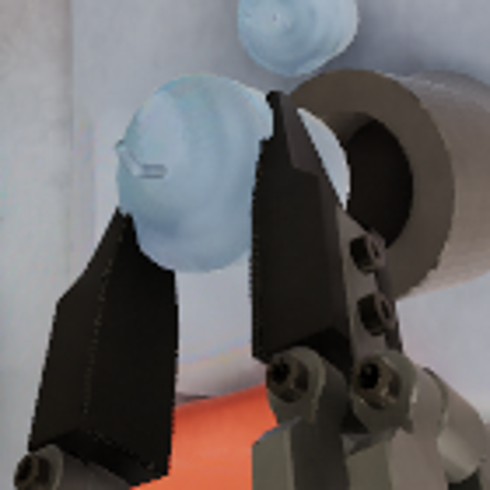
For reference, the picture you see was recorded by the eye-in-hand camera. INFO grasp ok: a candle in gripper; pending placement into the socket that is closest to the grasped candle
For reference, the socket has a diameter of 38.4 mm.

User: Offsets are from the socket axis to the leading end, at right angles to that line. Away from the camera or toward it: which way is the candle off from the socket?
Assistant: toward
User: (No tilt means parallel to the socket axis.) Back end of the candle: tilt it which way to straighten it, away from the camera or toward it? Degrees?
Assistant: Away from the camera, 7°
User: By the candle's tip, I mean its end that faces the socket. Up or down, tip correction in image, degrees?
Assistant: Up 3°
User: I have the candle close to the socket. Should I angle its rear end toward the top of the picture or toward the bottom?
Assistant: Bottom
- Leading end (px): (285, 180)
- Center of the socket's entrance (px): (346, 183)
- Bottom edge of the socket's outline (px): (351, 260)
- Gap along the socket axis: 33 mm
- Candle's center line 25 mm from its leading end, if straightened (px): (219, 180)
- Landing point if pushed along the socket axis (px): (355, 179)
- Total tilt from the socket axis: 8°
